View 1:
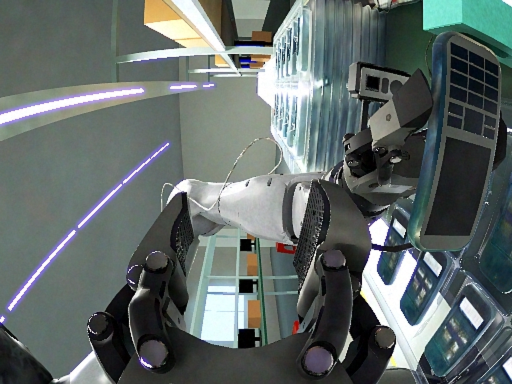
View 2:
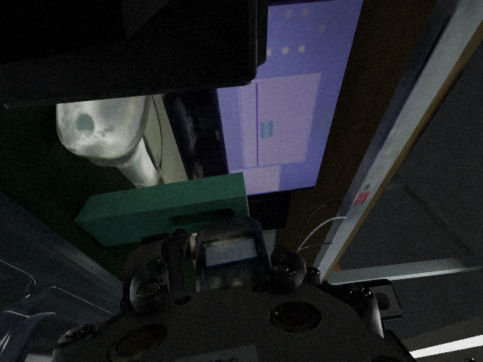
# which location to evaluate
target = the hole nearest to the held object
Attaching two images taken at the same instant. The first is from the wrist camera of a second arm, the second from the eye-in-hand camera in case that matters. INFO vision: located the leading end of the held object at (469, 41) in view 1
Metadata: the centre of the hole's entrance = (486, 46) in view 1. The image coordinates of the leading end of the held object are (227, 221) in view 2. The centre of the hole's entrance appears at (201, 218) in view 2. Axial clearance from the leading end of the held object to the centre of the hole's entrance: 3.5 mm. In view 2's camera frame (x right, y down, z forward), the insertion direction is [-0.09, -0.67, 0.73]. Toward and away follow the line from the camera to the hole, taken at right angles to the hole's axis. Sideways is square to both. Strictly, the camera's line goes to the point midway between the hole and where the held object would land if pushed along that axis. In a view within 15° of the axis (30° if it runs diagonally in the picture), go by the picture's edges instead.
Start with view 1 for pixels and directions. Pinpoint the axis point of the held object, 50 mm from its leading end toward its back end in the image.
(466, 122)

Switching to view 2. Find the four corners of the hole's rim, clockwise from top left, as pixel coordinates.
(164, 217), (232, 207), (235, 218), (171, 228)

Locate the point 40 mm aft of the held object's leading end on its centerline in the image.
(233, 271)

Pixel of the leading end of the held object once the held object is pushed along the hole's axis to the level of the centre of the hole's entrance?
(227, 218)

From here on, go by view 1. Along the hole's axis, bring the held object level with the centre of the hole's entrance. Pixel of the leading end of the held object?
(469, 35)

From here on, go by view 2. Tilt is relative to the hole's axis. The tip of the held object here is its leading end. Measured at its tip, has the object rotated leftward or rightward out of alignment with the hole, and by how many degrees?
Leftward, 4°

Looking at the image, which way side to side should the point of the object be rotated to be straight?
Right

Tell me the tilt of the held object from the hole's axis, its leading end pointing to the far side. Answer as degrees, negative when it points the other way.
-8

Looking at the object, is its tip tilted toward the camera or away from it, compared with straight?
toward

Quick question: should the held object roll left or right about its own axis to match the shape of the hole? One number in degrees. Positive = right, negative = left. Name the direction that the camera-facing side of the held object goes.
0

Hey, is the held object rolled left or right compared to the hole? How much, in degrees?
0°
